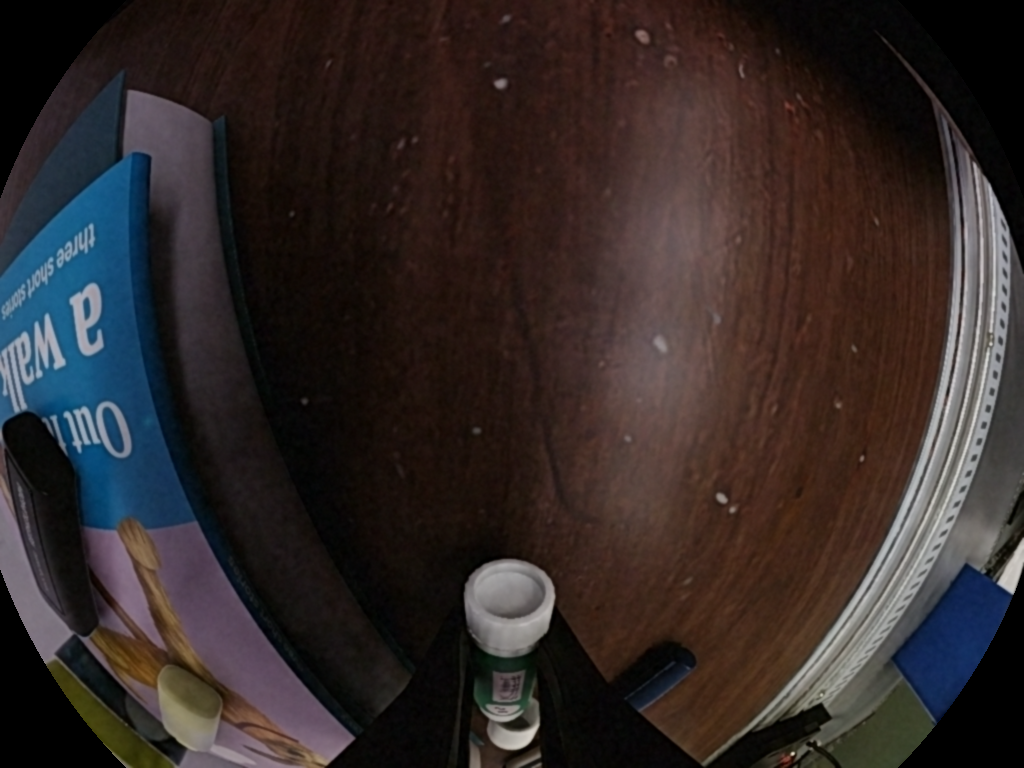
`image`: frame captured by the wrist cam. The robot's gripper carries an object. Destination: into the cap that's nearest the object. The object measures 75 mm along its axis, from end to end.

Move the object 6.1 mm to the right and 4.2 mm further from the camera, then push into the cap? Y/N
No. Tilt the object's back end 3° to the right and 10° further from the camera, pivoting on its leading end. Then make that move, and push it straight in.
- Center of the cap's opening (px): (517, 711)
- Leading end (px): (502, 704)
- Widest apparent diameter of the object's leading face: 42 px
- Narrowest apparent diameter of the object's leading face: 35 px
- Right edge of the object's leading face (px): (522, 708)
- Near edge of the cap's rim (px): (512, 728)
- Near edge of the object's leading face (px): (496, 721)
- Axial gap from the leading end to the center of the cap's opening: 10.9 mm
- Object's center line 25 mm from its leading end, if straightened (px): (510, 670)
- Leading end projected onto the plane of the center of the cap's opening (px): (498, 716)
